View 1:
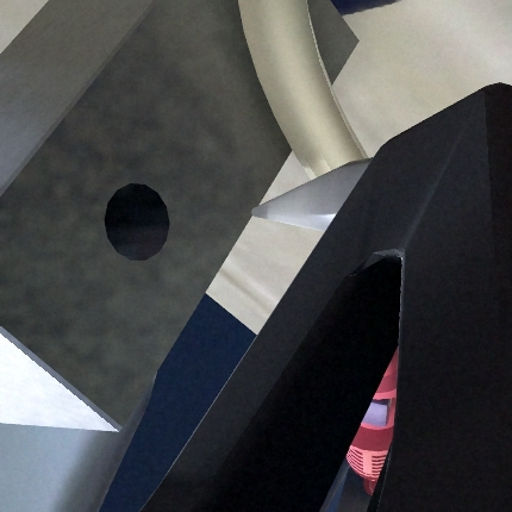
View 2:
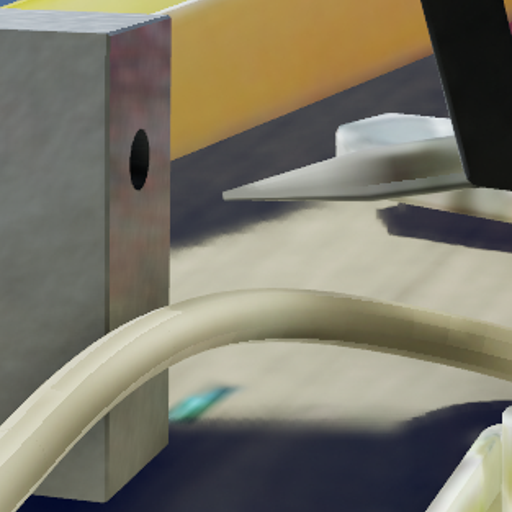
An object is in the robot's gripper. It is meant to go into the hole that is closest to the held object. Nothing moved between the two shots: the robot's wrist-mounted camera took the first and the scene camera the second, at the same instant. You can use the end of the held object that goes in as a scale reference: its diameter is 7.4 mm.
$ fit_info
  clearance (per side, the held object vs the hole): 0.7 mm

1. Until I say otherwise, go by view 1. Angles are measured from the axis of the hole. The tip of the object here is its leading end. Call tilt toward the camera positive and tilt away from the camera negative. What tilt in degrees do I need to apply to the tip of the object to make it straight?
+14.4°
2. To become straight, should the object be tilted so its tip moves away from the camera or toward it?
It should be tilted so its tip moves toward the camera.
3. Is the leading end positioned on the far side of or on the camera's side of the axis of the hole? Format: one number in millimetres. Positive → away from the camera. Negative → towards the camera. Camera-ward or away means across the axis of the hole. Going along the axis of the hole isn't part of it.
+5.3
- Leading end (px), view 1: [255, 212]
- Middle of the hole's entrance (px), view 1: [137, 221]
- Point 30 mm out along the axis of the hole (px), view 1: [335, 200]
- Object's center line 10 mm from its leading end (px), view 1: [303, 206]
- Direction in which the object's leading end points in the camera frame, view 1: [-0.63, 0.09, 0.77]
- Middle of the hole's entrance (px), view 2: [139, 159]
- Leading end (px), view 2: [223, 196]
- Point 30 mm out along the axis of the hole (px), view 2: [350, 172]
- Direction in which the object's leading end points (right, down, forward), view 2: [-0.98, 0.15, 0.14]
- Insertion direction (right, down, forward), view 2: [-0.95, -0.04, 0.30]
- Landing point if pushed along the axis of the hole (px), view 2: [130, 189]
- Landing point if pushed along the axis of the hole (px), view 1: [176, 220]
